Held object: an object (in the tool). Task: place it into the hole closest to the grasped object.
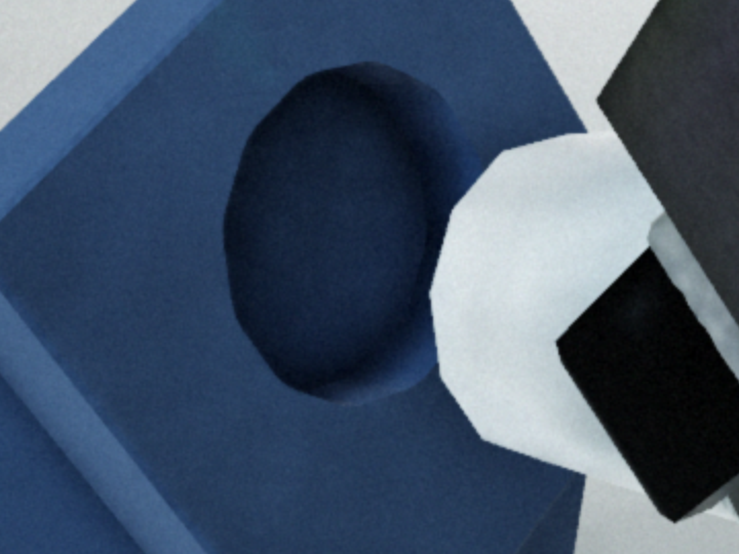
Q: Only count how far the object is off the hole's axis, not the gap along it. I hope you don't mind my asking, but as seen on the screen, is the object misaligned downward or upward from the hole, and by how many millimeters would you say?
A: Downward, 5 mm
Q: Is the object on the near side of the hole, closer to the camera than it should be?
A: No
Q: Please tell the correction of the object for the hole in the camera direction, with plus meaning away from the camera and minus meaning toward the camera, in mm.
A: -16 mm
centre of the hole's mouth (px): (363, 233)
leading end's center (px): (545, 296)
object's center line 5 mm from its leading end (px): (576, 299)
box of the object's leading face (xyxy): [426, 136, 653, 457]
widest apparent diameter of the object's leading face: 323 px
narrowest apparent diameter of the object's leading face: 226 px
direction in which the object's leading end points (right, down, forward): [-0.69, -0.03, 0.72]
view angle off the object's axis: 45°
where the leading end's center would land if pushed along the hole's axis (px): (458, 287)
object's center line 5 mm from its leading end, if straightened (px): (576, 300)
